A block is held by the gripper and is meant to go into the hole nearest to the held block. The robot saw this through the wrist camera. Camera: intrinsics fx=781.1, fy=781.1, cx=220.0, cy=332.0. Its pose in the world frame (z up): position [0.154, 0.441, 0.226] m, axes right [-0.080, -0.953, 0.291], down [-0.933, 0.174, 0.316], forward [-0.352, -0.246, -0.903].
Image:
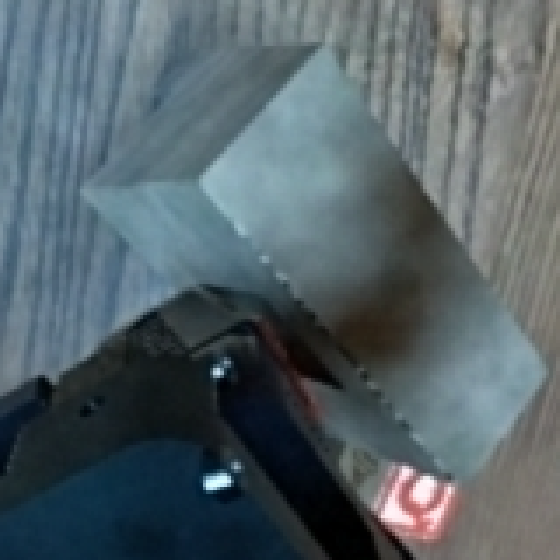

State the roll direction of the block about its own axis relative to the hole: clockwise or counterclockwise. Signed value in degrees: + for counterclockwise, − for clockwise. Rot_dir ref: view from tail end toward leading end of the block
-7
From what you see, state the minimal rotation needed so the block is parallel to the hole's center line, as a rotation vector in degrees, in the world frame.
[3, 0, 7]
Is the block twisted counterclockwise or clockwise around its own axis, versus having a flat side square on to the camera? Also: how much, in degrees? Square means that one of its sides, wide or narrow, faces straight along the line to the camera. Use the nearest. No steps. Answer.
clockwise, 35 degrees
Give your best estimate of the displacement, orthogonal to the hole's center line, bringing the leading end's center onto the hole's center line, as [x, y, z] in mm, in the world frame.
[-2.1, -0.4, -3.2]
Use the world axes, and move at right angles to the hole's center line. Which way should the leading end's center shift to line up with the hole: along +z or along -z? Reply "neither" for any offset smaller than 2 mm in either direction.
-z
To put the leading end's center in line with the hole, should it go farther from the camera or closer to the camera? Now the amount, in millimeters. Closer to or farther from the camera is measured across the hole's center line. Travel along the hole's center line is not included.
Hard to tell from this view: somewhere between 1 mm farther and 14 mm farther. A closer look or another angle would help.
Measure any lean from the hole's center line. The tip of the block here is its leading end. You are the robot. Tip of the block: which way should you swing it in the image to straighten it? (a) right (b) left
b
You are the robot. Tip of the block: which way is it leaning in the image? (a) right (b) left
a
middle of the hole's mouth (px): [267, 334]
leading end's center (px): [257, 347]
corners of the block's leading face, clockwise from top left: [191, 281], [263, 314], [326, 416], [251, 373]
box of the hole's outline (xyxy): [194, 281, 347, 391]
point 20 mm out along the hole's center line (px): [210, 402]
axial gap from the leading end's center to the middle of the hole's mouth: 5 mm
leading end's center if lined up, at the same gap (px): [254, 350]
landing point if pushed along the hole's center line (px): [270, 330]
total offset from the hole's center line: 4 mm
